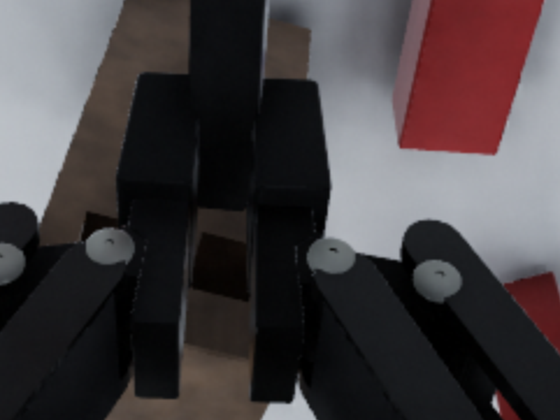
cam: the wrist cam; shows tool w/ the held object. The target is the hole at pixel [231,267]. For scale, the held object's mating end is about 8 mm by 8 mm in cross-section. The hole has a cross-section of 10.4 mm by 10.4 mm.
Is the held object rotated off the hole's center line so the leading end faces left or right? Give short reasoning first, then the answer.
Leading end at (222, 196)
20 mm back along its center line: (228, 57)
If it were straight, that would be at (264, 75)
The difference has a component of 40.6 px left
At about 8.94 px/mm, that's 40.6 / 8.94 = 4.5 mm
Its rear end leans asin(4.5 / 20) = 13° that way, so its leading end points right
Final answer: right
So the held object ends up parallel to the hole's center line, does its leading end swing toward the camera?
no
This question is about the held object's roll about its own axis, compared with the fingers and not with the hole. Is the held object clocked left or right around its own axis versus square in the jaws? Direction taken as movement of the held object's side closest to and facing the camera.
left
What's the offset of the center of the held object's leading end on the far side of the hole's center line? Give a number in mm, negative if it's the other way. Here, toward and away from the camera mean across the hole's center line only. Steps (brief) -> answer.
Leading end at (222, 196), hole at (231, 267)
Gap along the axis ≈ 19.4 mm
Pushed straight in, it lands at (189, 292)
Its miss has a component of 37.8 px toward the camera
Scale that way ≈ 5.68 px/mm
Offset = 37.8 / 5.68 = 6.7 mm
Final answer: -6.7
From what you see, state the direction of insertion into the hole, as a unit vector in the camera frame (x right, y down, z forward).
[-0.26, 0.76, 0.59]
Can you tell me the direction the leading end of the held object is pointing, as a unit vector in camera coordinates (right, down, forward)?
[-0.05, 0.86, 0.51]
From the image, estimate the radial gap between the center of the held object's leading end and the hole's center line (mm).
7.9 mm
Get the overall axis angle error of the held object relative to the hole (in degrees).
14°
